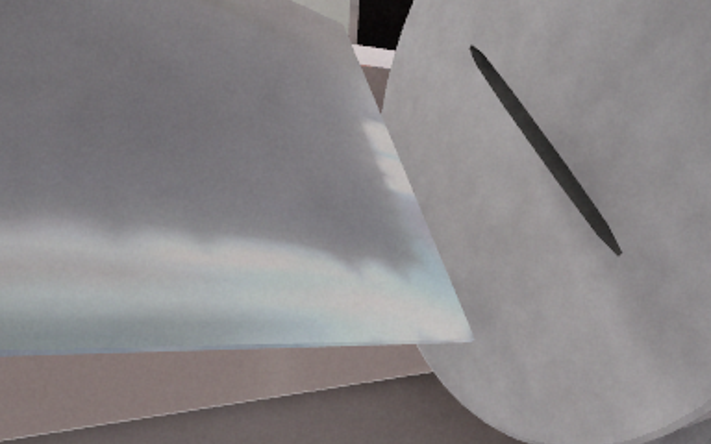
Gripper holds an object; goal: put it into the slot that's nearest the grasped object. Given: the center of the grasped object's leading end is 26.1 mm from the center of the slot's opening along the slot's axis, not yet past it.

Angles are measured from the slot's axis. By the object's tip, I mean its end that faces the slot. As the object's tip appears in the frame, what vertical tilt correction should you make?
Tip tilted up
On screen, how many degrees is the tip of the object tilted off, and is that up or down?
5°, down
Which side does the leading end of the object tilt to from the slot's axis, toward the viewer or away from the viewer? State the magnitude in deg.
4 deg away
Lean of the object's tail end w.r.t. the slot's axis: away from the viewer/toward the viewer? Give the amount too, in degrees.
4 deg toward
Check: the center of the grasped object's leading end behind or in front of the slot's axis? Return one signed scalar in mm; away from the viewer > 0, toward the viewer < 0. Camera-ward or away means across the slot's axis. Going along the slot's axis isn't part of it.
-5.9
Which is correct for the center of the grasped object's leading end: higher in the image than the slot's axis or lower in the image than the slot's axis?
lower
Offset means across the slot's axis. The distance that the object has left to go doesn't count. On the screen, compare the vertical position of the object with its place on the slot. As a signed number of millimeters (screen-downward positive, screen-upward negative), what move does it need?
-6.7 mm
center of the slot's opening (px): [536, 137]
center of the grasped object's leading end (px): [398, 160]
